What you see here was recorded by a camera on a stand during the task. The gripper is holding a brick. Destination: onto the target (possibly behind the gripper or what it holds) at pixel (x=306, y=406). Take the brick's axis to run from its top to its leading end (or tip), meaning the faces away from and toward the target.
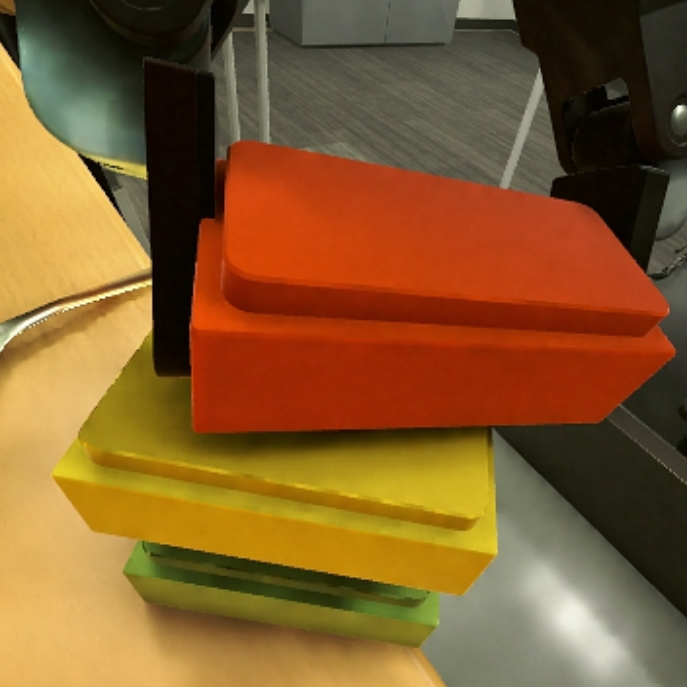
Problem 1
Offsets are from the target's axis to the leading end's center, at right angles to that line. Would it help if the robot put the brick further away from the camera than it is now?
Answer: No
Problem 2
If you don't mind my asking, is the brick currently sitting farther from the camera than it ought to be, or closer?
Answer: farther
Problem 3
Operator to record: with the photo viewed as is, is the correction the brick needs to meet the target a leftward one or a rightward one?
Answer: Leftward
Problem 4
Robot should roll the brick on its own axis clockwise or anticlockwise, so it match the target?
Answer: clockwise
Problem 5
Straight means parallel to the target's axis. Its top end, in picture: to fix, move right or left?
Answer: left
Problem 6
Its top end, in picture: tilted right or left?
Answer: right
